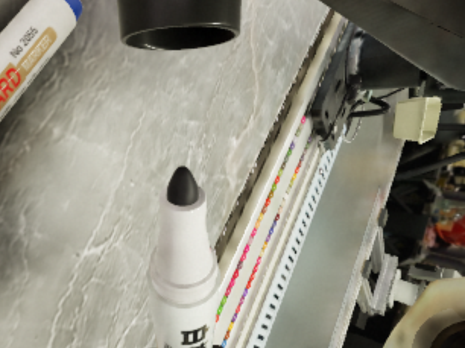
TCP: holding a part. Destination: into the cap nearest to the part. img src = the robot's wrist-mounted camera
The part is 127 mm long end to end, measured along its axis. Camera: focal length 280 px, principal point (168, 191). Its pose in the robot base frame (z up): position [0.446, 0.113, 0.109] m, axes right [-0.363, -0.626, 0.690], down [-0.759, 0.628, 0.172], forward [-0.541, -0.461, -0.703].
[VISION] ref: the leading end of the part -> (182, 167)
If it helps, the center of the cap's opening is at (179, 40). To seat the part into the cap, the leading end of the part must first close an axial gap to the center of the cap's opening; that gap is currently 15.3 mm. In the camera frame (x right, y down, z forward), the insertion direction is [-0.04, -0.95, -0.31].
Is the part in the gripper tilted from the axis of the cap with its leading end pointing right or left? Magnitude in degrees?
right, 1°
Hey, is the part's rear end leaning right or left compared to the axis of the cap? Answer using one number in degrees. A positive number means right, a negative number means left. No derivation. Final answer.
-1
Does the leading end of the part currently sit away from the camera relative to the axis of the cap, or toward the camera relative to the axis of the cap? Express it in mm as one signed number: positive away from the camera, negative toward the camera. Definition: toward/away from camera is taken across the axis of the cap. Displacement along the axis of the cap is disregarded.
-1
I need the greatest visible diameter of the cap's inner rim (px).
105 px
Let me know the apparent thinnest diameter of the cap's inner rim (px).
21 px
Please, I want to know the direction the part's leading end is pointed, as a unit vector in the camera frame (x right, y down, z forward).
[-0.04, -0.78, -0.62]
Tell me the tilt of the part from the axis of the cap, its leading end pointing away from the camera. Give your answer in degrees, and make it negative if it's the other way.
-21
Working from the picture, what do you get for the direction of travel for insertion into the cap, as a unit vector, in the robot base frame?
[0.90, -0.43, 0.02]
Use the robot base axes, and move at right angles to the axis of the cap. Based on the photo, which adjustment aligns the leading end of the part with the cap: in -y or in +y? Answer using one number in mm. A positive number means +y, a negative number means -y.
-1
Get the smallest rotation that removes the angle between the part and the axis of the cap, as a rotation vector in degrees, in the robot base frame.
[7, 13, -14]
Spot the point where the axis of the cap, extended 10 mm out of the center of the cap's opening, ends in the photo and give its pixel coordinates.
(182, 126)
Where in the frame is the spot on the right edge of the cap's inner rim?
(232, 37)
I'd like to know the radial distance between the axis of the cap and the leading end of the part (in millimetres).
1 mm
